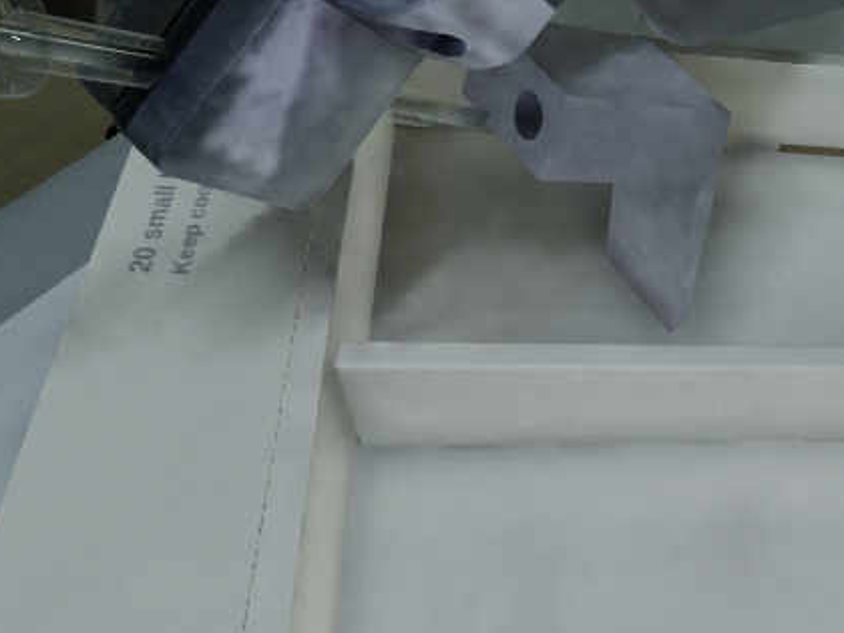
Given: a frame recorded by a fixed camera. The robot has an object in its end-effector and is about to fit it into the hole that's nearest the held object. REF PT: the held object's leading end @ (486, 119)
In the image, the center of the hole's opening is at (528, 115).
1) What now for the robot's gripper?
Swing the object's rear end 3 degrees down in the image and 20 degrees away from the camera, pivoting on its leading end. Move the object 1.1 mm up in the image and 4.7 mm toward the camera. Then slide it straight in.
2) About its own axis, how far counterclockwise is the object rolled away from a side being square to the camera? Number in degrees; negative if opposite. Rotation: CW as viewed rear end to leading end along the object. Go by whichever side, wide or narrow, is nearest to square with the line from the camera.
-25
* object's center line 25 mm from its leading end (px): (358, 97)
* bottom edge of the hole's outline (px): (527, 140)
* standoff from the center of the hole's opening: 4.2 mm
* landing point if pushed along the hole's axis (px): (510, 121)
